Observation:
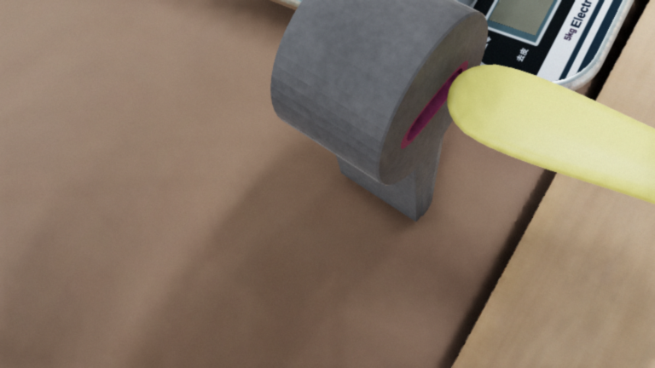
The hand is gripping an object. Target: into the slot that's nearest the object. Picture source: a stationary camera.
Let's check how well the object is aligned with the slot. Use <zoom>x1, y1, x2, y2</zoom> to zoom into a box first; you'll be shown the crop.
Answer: <zoom>305, 0, 655, 350</zoom>
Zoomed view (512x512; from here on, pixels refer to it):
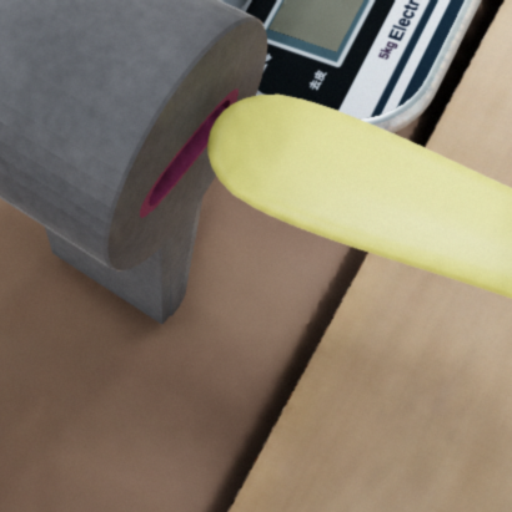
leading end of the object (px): x=213, y=126
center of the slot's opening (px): x=190, y=152
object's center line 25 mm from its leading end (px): x=353, y=182
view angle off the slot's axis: 73.7°
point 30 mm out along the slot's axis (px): x=339, y=235
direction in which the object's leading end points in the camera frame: [-0.89, -0.41, 0.21]
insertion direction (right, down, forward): [-0.78, -0.52, 0.36]
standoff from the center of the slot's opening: 3.1 mm
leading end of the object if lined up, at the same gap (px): x=204, y=160
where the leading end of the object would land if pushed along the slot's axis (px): x=197, y=118
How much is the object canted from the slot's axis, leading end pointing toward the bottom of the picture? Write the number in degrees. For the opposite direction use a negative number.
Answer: 6.6
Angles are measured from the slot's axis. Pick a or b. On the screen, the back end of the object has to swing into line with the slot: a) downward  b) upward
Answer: a
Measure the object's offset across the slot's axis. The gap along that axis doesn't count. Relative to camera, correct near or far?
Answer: Far
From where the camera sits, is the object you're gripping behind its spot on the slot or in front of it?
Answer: In front
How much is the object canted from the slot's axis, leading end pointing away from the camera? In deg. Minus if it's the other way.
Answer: -10.6
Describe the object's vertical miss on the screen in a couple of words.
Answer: Too far up
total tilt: 12.4°
